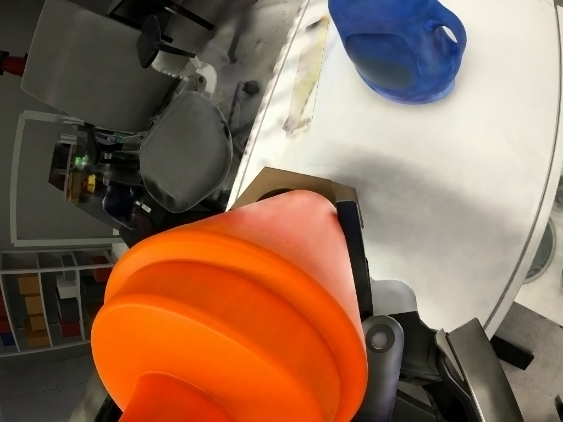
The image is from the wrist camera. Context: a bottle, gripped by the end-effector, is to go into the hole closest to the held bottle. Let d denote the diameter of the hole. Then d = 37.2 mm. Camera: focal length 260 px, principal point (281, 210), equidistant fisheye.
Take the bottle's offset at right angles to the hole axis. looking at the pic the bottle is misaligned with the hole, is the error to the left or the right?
to the right
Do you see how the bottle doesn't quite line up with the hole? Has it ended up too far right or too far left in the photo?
It's ended up too far right.
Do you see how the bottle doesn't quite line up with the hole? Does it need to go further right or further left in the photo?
It needs to go further left.
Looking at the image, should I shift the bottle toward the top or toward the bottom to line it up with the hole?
Shift it toward the bottom of the image.
